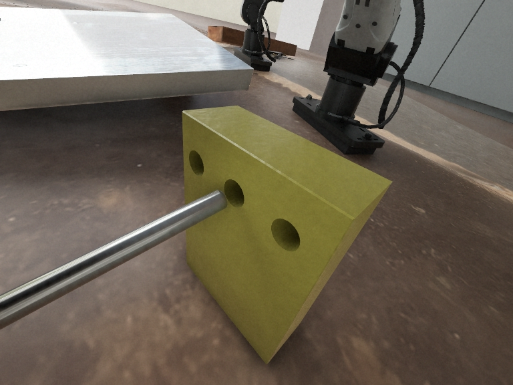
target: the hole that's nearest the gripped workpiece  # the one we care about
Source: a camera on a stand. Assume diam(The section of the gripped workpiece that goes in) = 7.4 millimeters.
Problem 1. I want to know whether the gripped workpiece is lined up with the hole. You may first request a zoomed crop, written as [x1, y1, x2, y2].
[130, 140, 260, 270]
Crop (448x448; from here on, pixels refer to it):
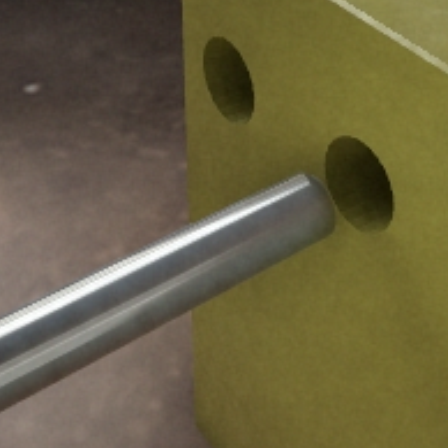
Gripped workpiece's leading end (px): (323, 199)
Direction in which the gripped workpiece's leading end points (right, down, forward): [0.79, -0.43, 0.45]
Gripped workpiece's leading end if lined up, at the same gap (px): (323, 200)
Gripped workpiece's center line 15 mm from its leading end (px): (190, 267)
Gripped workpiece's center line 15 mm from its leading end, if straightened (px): (194, 254)
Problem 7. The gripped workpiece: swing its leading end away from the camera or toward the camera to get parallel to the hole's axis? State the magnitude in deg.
Away, 13°
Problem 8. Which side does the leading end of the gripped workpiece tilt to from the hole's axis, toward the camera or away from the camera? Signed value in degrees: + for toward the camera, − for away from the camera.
+13
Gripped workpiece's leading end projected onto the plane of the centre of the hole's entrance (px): (358, 184)
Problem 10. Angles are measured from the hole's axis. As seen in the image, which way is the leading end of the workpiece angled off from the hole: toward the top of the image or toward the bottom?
top
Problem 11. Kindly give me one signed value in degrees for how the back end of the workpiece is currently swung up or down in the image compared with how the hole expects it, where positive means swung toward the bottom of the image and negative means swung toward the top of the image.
+4°
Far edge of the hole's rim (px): (331, 197)
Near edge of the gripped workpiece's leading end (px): (334, 195)
